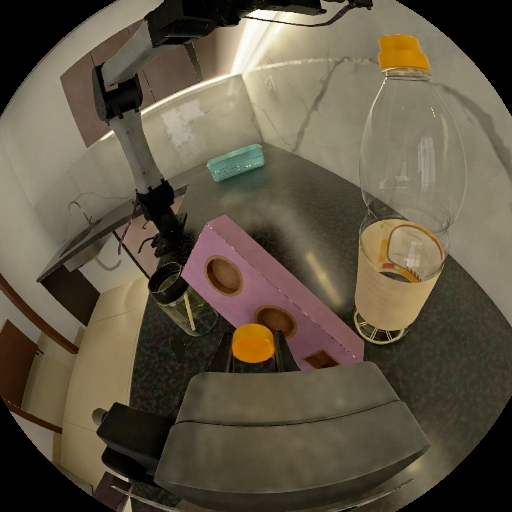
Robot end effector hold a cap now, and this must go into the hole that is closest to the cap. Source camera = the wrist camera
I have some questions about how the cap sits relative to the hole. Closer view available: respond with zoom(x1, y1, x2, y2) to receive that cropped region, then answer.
zoom(220, 280, 320, 380)
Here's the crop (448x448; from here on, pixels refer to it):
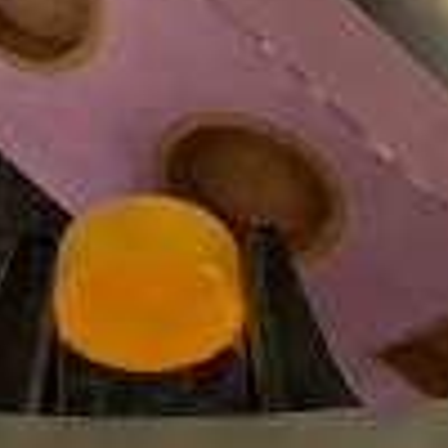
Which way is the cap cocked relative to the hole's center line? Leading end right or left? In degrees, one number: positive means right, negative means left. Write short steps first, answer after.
Leading end at (147, 256)
10 mm back along its center line: (146, 302)
If it were straight, that would be at (119, 299)
The difference has a component of 25.3 px right
At about 6.55 px/mm, that's 25.3 / 6.55 = 3.9 mm
Its rear end leans asin(3.9 / 10) = 23° that way, so its leading end points left
=> -23
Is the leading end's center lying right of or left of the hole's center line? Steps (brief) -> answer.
Leading end at (147, 256), hole at (245, 194)
Gap along the axis ≈ 20.1 mm
Pushed straight in, it lands at (197, 178)
Its miss has a component of 49.4 px left
Scale that way ≈ 5.72 px/mm
Offset = 49.4 / 5.72 = 8.6 mm
=> Left
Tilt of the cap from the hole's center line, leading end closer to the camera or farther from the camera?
Farther
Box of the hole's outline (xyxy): [165, 124, 331, 257]
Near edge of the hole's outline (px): (279, 140)
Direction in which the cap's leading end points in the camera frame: [0.00, -0.39, 0.92]
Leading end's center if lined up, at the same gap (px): (199, 276)
